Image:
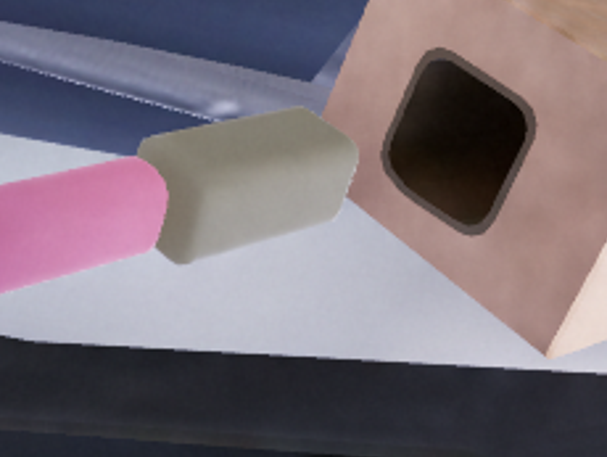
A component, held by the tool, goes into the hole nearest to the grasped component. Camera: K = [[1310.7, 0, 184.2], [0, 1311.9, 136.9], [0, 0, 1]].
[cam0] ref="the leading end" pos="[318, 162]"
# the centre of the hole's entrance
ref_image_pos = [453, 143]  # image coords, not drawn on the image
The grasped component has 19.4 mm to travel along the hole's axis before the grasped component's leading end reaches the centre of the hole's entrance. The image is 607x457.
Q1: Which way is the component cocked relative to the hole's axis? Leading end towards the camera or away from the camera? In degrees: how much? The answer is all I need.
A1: 0 degrees
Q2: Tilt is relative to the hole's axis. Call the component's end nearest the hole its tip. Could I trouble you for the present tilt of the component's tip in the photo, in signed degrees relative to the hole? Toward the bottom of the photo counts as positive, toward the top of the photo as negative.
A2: -5°
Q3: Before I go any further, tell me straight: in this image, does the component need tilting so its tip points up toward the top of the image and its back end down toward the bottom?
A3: No
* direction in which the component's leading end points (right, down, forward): [0.72, -0.16, 0.68]
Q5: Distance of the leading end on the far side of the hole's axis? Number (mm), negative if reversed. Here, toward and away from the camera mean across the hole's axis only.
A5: 3.2
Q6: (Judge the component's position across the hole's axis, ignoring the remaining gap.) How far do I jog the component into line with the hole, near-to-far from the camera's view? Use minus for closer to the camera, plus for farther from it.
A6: -3.2 mm
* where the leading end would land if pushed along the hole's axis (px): [430, 147]
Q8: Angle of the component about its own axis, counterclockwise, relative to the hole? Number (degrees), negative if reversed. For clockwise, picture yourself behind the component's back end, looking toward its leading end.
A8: 1
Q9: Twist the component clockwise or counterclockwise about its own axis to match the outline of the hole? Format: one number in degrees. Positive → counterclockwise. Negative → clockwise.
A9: -1
